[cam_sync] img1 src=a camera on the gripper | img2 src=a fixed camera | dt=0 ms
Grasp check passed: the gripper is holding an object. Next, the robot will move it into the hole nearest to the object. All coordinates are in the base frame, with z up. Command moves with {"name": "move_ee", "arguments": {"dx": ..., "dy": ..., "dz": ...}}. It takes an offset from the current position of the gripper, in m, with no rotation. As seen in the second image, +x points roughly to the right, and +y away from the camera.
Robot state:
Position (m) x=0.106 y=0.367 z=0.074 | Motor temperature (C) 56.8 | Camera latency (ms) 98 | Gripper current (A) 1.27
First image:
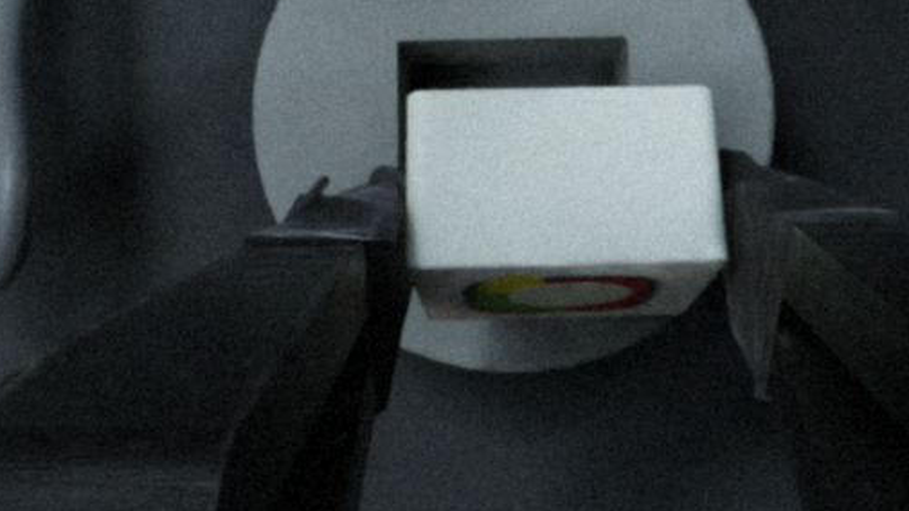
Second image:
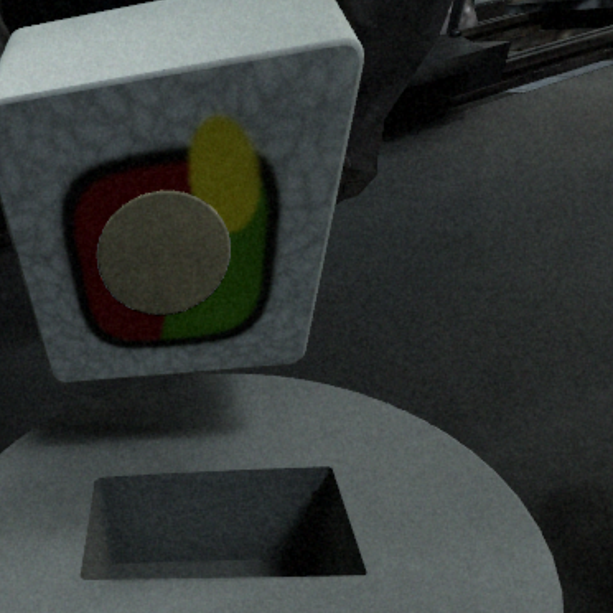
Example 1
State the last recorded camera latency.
98 ms
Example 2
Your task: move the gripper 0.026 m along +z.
{"name": "move_ee", "arguments": {"dx": 0.000, "dy": 0.000, "dz": 0.026}}
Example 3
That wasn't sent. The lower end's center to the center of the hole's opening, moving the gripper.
{"name": "move_ee", "arguments": {"dx": 0.005, "dy": -0.024, "dz": -0.019}}
